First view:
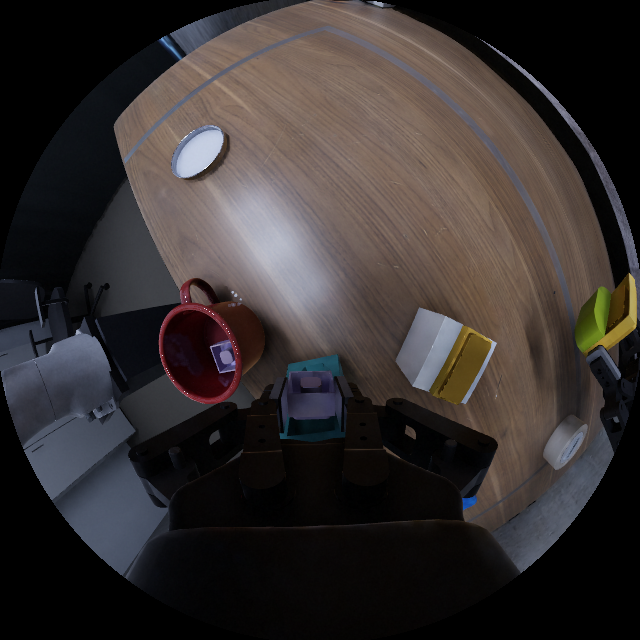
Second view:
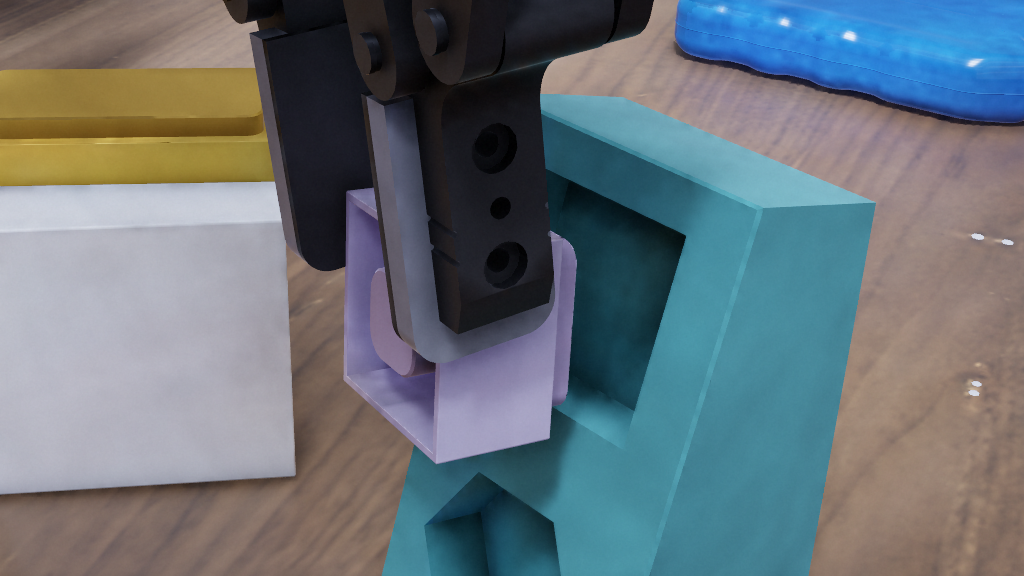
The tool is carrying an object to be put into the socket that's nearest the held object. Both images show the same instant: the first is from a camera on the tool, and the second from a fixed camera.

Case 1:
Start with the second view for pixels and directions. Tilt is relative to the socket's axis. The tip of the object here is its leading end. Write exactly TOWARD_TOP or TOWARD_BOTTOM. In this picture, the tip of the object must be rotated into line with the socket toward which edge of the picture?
TOWARD_BOTTOM
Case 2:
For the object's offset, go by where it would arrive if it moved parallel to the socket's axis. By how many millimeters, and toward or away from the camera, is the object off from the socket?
2.4 mm away from the camera.
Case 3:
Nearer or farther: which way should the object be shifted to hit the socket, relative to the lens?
Nearer
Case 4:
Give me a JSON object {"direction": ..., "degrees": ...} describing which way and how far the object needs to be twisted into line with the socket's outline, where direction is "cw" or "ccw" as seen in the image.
{"direction": "cw", "degrees": 5}
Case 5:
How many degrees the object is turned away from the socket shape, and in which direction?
5° counterclockwise
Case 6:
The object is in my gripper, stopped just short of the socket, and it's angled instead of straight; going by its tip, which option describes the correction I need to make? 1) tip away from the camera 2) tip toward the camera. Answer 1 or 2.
1
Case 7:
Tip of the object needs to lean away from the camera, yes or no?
Yes
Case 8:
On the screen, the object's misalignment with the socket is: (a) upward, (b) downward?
(a) upward
